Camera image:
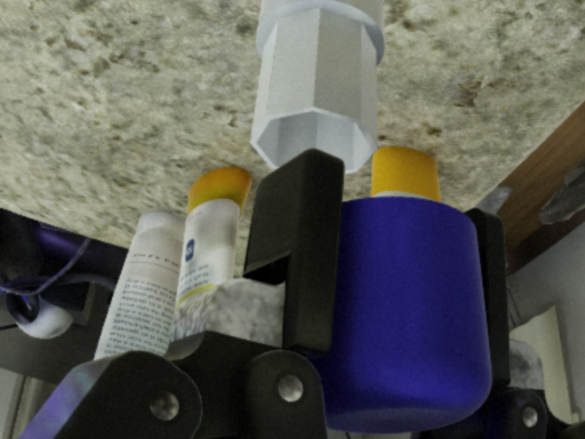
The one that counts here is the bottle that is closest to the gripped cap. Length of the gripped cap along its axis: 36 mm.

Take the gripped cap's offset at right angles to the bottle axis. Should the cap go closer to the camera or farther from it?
Farther
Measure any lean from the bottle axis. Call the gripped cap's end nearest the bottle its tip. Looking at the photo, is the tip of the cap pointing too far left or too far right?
It's pointing too far left.
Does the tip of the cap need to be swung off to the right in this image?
Yes.
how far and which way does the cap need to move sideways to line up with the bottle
16 mm left
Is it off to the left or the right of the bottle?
right
